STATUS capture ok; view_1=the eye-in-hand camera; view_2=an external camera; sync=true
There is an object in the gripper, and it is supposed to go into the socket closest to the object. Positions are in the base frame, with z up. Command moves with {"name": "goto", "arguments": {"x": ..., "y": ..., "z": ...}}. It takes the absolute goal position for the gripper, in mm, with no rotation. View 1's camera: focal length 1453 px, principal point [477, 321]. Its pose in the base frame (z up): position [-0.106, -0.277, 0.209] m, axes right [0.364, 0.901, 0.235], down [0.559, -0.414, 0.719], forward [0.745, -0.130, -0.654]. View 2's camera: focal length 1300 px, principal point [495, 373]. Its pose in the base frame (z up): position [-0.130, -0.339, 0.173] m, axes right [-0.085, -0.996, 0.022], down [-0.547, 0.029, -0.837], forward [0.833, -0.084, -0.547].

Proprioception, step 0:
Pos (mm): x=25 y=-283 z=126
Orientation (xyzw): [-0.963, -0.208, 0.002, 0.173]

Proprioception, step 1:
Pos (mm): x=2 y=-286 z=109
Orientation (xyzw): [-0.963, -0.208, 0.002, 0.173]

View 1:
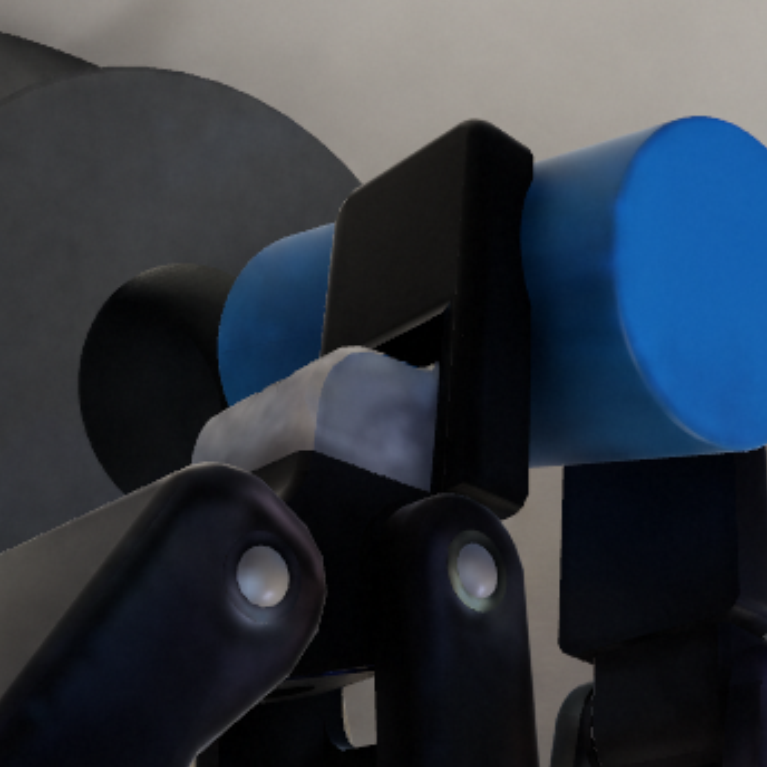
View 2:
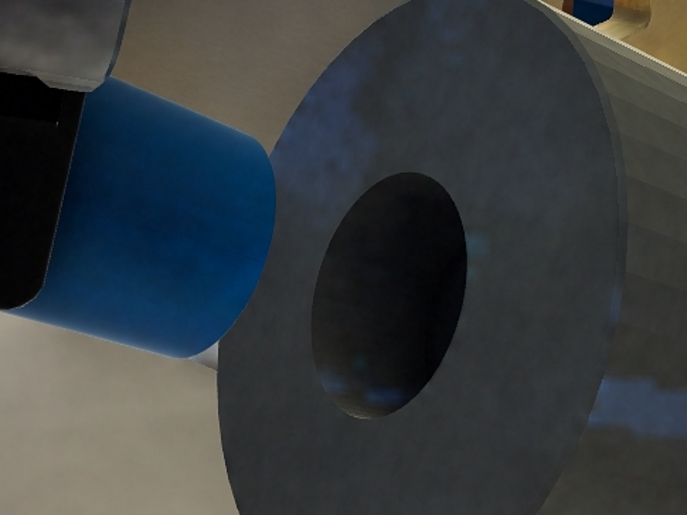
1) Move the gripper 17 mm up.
{"name": "goto", "arguments": {"x": 2, "y": -286, "z": 126}}
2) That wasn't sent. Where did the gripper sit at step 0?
x=25 y=-283 z=126
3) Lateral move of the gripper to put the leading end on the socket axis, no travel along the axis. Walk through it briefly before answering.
Now at x=2 y=-286 z=109
Move by x=1 y=1 z=-1
x: 2 + 1 = 3
y: -286 + 1 = -285
z: 109 - 1 = 108
Answer: {"name": "goto", "arguments": {"x": 3, "y": -285, "z": 108}}
